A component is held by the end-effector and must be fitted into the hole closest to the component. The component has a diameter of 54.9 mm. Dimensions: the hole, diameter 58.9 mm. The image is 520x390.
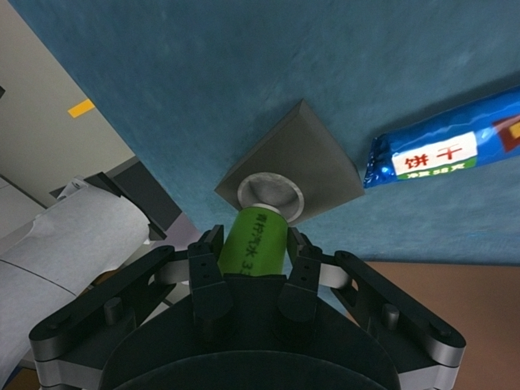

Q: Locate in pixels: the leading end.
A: (263,219)

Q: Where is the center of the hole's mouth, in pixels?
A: (269,201)

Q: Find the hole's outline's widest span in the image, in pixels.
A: 60 px

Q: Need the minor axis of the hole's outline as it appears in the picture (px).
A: 44 px

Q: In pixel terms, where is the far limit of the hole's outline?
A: (263,219)

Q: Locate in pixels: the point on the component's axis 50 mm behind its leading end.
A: (250,265)

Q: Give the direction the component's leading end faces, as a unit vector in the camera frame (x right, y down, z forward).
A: [0.24, -0.69, 0.68]

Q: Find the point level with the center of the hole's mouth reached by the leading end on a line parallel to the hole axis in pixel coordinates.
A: (265,214)

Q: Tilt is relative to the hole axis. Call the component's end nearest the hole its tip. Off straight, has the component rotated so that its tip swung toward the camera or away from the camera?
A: Toward the camera

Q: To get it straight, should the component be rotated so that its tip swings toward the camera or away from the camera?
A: Away from the camera

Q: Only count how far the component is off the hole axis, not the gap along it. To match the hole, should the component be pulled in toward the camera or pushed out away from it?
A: Pulled in

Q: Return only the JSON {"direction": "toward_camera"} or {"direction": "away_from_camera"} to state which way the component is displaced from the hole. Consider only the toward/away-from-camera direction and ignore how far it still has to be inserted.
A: {"direction": "away_from_camera"}
